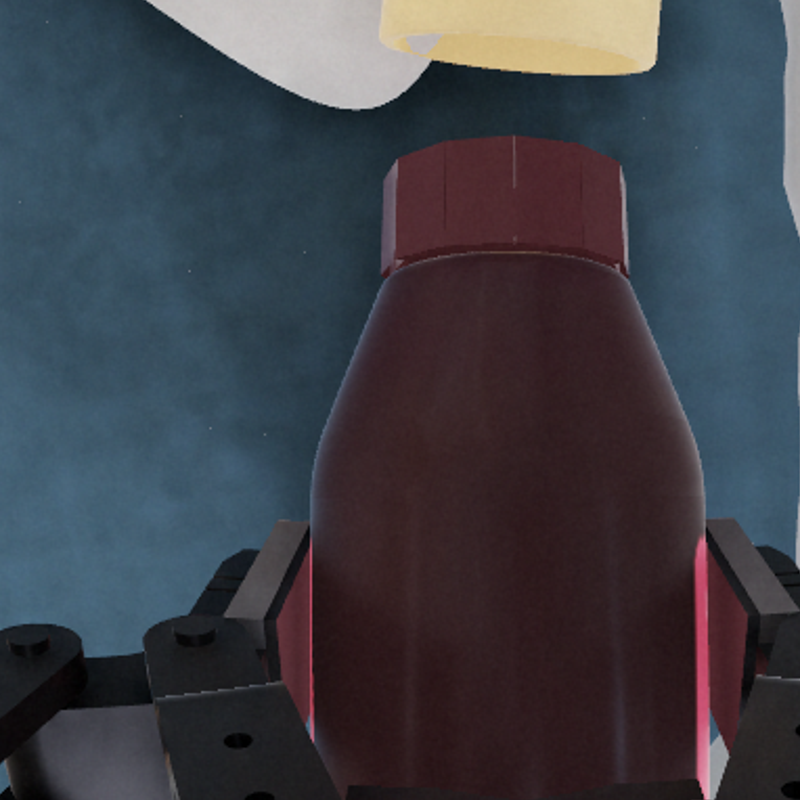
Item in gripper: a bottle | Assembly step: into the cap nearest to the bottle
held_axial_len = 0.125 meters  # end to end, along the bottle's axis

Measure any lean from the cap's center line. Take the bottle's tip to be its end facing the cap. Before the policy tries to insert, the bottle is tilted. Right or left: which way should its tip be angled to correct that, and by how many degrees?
Right, 5 degrees
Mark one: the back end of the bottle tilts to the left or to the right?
right
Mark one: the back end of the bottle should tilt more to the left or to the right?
left
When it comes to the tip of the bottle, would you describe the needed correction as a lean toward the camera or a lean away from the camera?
Toward
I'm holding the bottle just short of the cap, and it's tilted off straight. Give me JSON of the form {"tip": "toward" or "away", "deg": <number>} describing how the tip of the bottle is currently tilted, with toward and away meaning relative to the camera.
{"tip": "away", "deg": 20}
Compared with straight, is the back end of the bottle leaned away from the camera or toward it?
Toward the camera
